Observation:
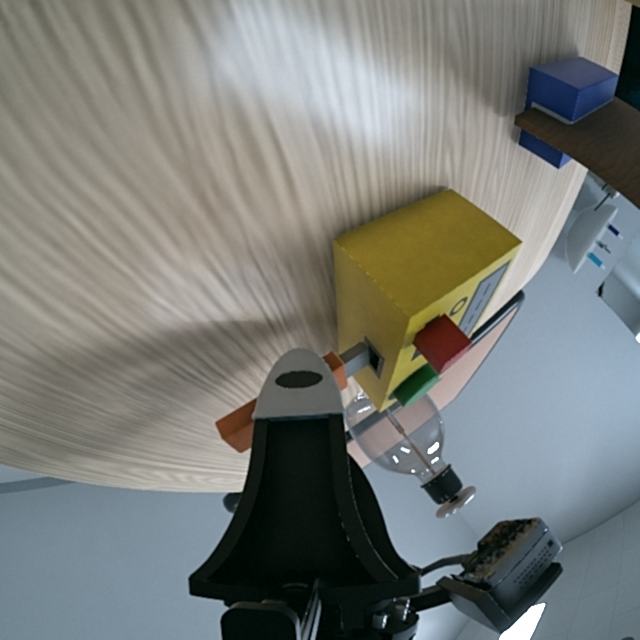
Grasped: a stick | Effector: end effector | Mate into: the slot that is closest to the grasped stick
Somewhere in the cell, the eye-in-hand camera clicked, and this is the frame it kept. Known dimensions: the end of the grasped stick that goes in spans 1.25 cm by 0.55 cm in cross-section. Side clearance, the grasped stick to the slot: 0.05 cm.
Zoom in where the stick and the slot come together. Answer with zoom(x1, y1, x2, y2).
zoom(290, 300, 390, 400)
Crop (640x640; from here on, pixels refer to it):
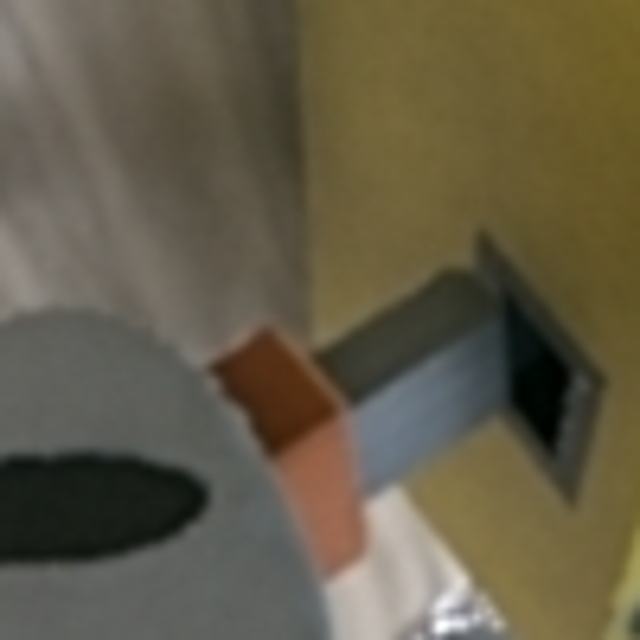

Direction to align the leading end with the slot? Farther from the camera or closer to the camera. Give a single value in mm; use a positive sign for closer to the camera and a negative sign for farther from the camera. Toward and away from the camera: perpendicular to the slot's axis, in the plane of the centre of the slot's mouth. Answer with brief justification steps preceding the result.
Leading end at (491, 330), slot at (529, 375)
Gap along the axis ≈ 3.3 mm
Pushed straight in, it lands at (529, 306)
Its miss has a component of 36.3 px closer to the camera
Scale that way ≈ 4.44 px/mm
Offset = 36.3 / 4.44 = 8.2 mm
Final answer: -8.2

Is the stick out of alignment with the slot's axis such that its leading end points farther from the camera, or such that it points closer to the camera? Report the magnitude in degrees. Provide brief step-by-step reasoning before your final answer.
If it were straight, the stick would be seen about 72° from end-on
It's seen about 71° from end-on
Its tail end leans 72 - 71 = 1° closer to the camera, so its leading end points farther from the camera
Final answer: farther, 1°

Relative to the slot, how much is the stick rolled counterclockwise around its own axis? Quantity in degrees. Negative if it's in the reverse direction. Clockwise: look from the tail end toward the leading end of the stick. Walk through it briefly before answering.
Across its leading end, its midline runs from (467, 305) to (515, 355)
Matched to the slot, that would run from (467, 302) to (515, 358)
So it's rolled about 9° counterclockwise
Final answer: 9

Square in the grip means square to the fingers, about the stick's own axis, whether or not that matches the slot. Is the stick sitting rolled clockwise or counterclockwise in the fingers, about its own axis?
counterclockwise
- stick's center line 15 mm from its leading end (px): (316, 445)
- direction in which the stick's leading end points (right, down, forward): [0.83, -0.49, 0.26]
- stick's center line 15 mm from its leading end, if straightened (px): (312, 441)
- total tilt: 2°
